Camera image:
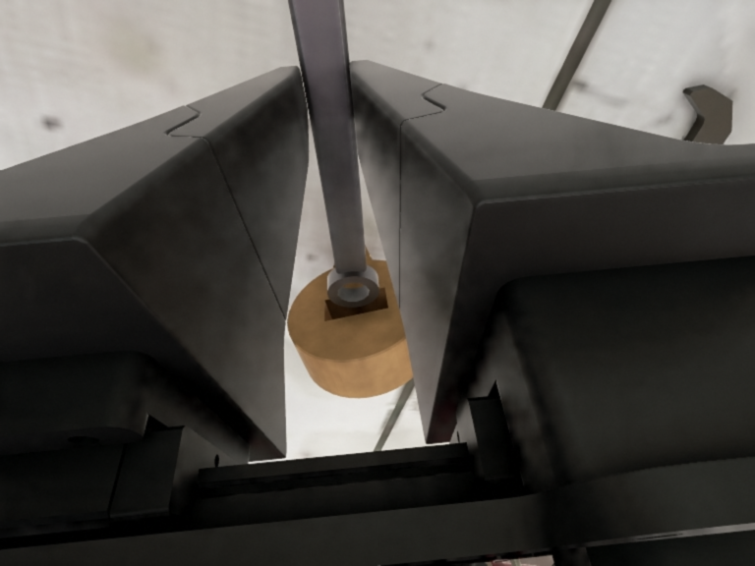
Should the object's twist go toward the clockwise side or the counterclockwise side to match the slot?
counterclockwise

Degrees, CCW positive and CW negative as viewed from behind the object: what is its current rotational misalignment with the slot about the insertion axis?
-2.7°

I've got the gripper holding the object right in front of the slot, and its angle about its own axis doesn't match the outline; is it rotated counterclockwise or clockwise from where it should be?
It's rotated 2.7° clockwise from where it should be.

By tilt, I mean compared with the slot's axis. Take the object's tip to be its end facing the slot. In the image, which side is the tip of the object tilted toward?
Left

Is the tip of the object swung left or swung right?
It's swung left.

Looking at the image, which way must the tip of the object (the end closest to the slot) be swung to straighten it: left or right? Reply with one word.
right

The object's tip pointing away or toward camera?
away
